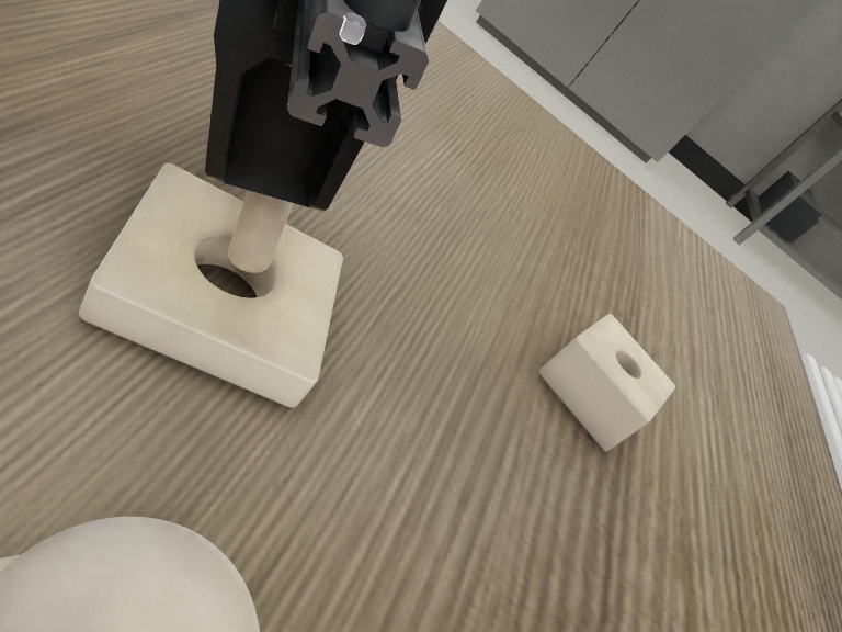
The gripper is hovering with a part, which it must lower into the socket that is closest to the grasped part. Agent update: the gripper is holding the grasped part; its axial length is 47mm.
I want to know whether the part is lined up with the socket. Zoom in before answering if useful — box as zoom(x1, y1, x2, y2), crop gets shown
zoom(160, 190, 330, 360)
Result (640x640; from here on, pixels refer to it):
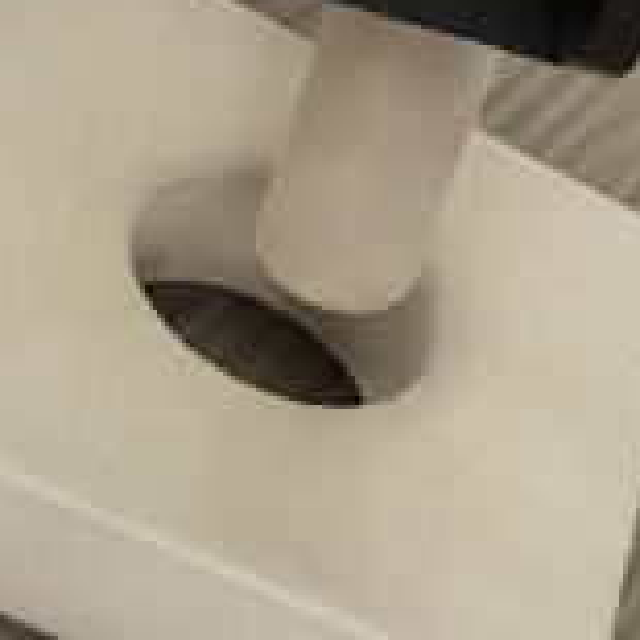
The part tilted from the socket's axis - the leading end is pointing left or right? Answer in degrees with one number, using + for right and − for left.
8
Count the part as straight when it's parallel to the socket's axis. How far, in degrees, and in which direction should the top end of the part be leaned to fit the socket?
8° to the right
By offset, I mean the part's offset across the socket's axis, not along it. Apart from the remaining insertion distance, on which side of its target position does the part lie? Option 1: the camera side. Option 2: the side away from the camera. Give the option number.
2
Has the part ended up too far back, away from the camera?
Yes
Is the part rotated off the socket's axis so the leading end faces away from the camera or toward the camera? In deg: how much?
away, 1 degree
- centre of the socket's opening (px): (291, 279)
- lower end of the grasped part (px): (333, 262)
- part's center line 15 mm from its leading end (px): (406, 55)
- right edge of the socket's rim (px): (433, 357)
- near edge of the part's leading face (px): (307, 309)
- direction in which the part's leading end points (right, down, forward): [-0.41, 0.66, 0.62]
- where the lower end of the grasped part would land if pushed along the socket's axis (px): (320, 285)
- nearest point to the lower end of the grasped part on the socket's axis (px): (305, 255)
